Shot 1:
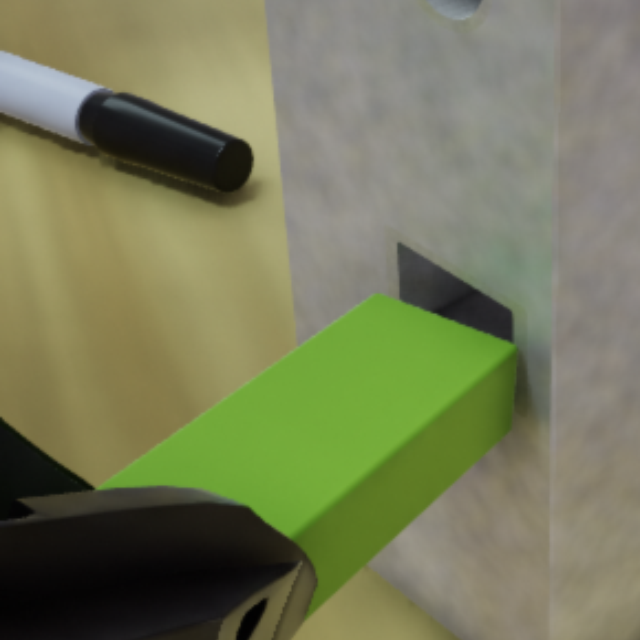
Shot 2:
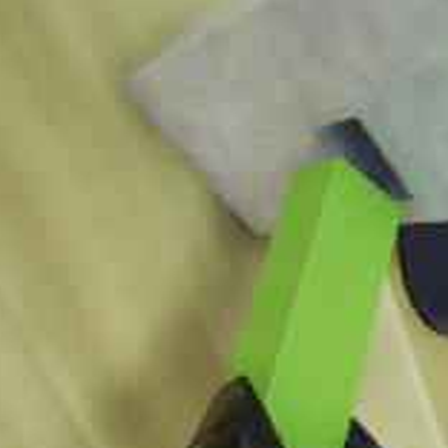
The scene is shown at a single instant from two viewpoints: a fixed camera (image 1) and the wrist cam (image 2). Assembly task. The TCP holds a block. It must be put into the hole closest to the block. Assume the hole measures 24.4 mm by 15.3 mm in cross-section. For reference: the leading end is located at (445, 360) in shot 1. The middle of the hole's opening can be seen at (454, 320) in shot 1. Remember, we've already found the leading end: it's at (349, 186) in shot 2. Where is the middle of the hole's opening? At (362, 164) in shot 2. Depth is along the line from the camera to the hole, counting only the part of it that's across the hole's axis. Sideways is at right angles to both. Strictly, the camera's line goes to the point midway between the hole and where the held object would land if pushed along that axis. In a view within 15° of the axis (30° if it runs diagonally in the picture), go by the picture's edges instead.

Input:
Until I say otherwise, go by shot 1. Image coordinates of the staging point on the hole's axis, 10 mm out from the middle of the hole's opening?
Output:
(398, 348)
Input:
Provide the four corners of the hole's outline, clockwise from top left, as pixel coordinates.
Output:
(396, 240), (513, 311), (513, 401), (401, 327)
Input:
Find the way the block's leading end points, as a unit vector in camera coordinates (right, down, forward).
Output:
[0.42, -0.40, 0.81]
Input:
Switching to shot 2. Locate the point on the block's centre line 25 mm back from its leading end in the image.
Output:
(322, 285)
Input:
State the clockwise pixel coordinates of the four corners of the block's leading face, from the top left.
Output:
(294, 165), (339, 154), (403, 207), (358, 214)
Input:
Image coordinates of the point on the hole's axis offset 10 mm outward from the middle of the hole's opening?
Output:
(341, 195)
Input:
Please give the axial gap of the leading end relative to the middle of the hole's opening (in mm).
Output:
4.1
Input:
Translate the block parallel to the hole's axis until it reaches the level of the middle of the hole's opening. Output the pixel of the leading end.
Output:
(358, 174)
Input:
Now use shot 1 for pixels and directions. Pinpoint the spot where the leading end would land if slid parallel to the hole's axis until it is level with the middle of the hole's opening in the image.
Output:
(467, 348)
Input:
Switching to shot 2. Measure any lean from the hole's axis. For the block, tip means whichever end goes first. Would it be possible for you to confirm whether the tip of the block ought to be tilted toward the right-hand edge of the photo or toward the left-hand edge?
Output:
It ought to be tilted toward the right-hand edge.
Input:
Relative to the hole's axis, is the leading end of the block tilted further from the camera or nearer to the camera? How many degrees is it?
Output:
5° nearer
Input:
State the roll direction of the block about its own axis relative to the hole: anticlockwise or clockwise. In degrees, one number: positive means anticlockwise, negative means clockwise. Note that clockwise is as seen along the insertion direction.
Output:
-1
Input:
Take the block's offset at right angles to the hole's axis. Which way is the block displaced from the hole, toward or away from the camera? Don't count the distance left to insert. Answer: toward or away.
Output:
away
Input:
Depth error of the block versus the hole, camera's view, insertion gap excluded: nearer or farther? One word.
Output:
farther
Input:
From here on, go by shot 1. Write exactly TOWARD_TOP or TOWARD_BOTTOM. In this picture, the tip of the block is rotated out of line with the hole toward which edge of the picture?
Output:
TOWARD_TOP
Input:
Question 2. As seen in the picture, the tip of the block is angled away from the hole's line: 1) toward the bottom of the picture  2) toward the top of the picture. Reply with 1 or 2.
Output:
2
